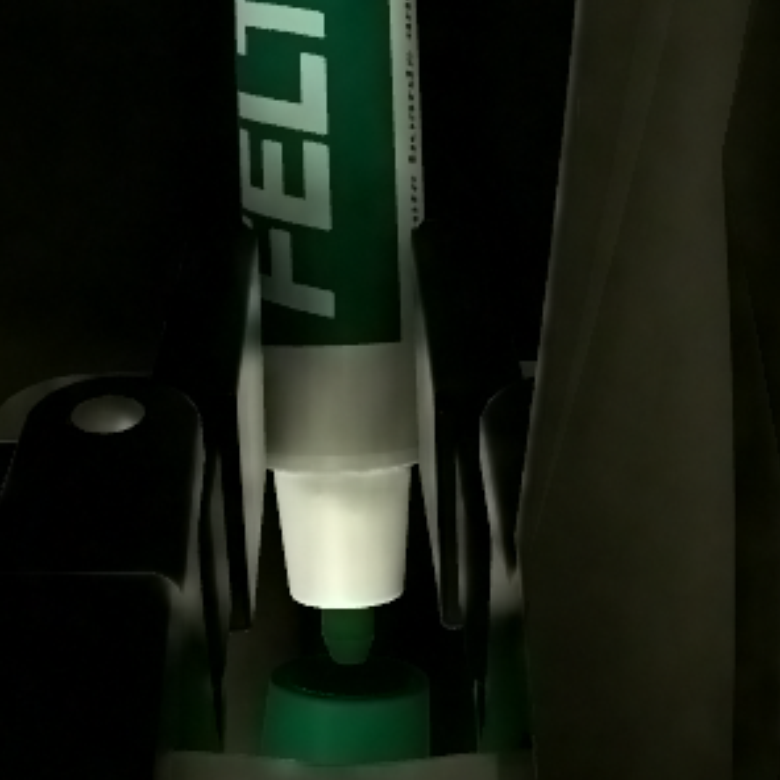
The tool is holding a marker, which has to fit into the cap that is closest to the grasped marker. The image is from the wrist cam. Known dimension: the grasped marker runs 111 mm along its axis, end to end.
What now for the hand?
Tilt the marker's tail end 5 degrees right, pivoting on its leading end. Shift the marker 0.20 cm to the far side. Then guide it straight in.
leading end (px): [349, 661]
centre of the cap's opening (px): [350, 675]
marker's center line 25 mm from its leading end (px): [339, 417]
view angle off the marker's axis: 72 degrees
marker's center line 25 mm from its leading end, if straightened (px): [360, 416]
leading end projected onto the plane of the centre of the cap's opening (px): [349, 681]
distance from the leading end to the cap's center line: 0.21 cm
